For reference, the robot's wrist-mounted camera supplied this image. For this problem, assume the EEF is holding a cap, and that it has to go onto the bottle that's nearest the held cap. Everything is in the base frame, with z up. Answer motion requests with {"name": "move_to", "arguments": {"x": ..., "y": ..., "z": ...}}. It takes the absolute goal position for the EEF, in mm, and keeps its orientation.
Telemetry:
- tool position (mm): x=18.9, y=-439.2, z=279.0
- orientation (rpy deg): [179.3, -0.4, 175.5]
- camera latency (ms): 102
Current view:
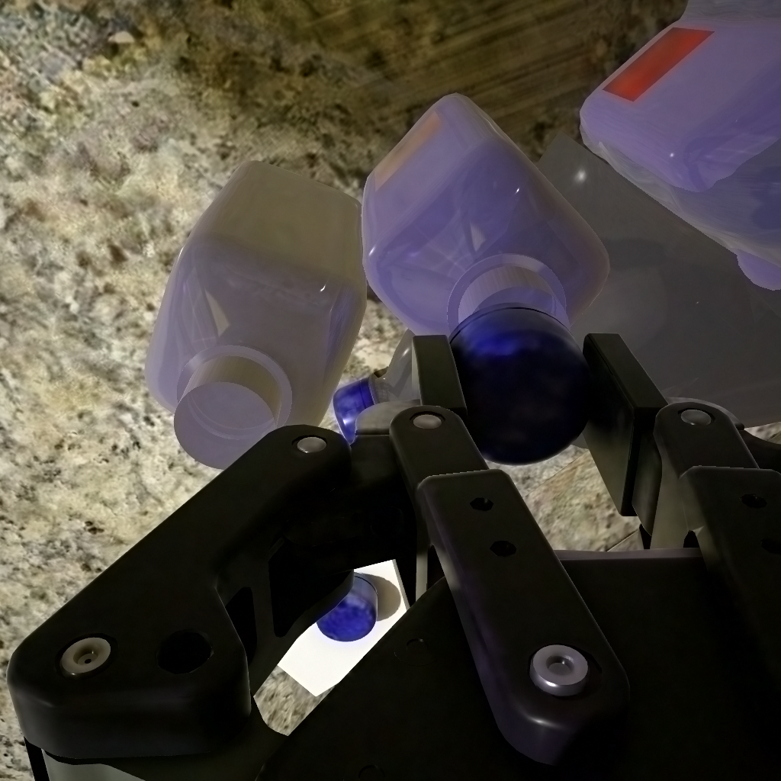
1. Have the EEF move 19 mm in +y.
{"name": "move_to", "arguments": {"x": 18.9, "y": -420.2, "z": 279.0}}
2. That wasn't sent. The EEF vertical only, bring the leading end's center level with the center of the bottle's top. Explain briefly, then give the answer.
Now at x=18.9, y=-439.2, z=279.0
Move by x=0.0, y=0.0, z=-22.1
x: 18.9 + 0.0 = 18.9
y: -439.2 + 0.0 = -439.2
z: 279.0 - 22.1 = 256.9
So: {"name": "move_to", "arguments": {"x": 18.9, "y": -439.2, "z": 256.9}}
